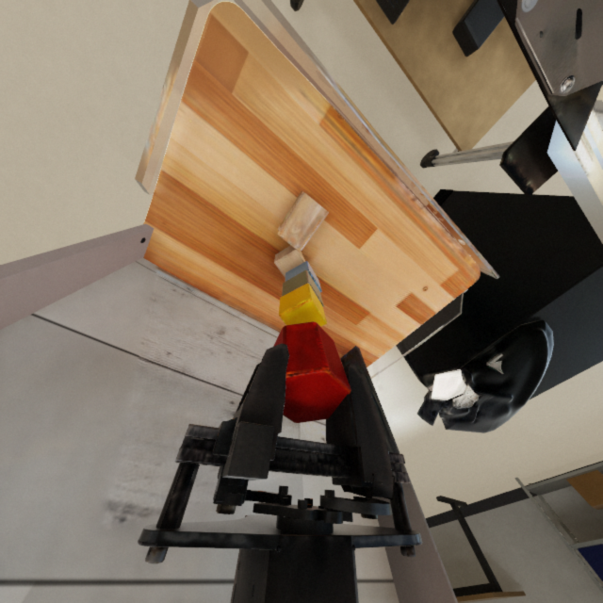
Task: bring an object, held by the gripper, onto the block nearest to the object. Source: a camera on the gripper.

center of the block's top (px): (303, 320)
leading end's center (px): (303, 345)
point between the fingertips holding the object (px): (310, 362)
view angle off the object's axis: 41 deg
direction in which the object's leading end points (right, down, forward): [-0.08, -0.46, 0.88]
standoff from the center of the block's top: 26.2 mm
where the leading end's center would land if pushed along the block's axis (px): (301, 322)
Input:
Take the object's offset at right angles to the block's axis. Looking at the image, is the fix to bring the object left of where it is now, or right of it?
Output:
The fix is to bring it right.
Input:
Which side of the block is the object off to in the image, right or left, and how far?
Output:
Left, 1.9 mm
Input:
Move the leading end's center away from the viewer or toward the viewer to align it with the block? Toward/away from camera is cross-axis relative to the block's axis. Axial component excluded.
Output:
toward
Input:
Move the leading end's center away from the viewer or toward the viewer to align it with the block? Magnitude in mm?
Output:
toward, 2.1 mm
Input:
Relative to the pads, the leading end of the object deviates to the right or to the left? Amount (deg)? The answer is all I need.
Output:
right, 1 deg
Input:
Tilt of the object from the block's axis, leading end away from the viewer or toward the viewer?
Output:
away
